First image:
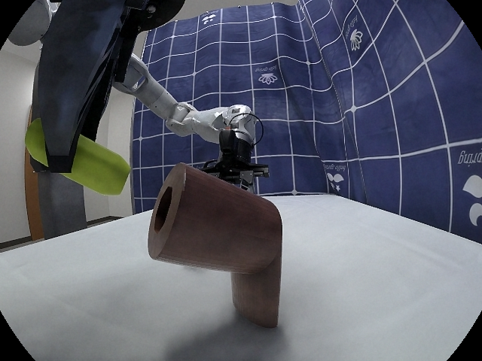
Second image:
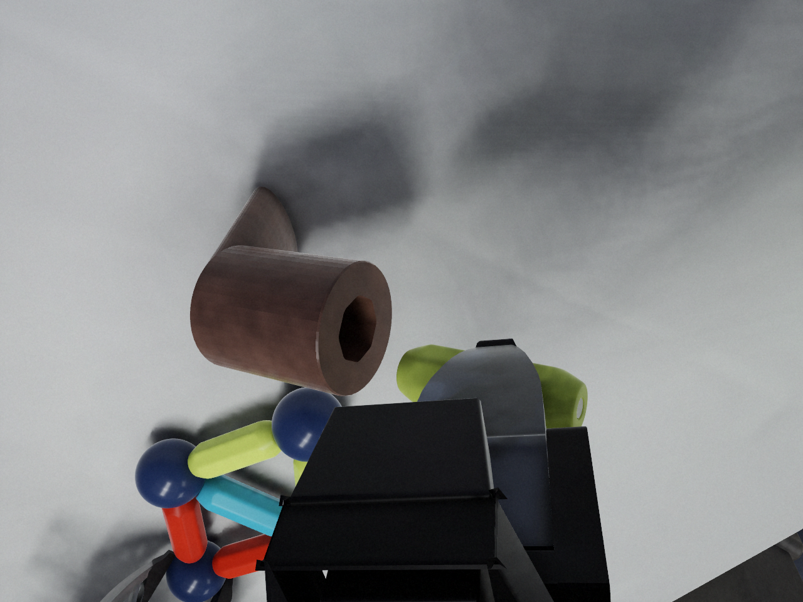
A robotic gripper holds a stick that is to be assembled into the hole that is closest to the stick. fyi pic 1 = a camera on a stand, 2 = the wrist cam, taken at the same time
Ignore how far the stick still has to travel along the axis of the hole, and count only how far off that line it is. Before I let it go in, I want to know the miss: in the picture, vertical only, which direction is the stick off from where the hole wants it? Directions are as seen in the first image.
Up

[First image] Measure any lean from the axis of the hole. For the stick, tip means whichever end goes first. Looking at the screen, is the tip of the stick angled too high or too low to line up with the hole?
Too low

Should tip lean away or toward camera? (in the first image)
toward

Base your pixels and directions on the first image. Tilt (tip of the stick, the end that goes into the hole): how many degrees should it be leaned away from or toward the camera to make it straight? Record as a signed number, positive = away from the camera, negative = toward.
-3°

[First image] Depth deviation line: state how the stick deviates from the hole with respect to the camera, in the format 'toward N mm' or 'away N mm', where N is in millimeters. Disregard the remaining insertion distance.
away 8.1 mm
